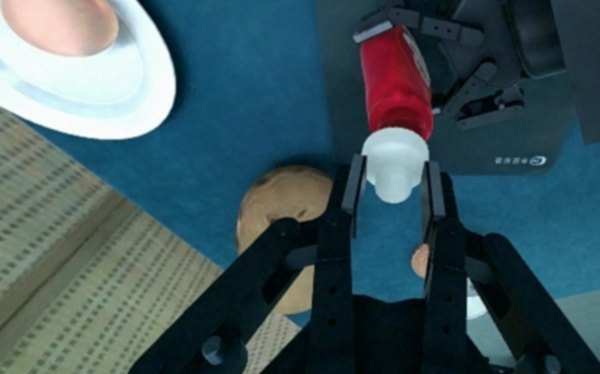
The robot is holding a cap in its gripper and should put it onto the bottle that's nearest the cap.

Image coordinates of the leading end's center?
(395, 153)

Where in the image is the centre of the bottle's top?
(402, 137)

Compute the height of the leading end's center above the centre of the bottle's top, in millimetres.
11.8 mm

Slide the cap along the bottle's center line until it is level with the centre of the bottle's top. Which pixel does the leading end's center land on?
(395, 141)

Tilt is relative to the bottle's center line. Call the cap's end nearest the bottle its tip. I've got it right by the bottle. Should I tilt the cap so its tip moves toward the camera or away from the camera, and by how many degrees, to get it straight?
Tip away from the camera, 3°

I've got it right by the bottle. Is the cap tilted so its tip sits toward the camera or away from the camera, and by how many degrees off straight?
Tip toward the camera, 3°

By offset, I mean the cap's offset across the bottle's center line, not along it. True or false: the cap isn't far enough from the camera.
False

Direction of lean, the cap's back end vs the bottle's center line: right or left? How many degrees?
left, 4°
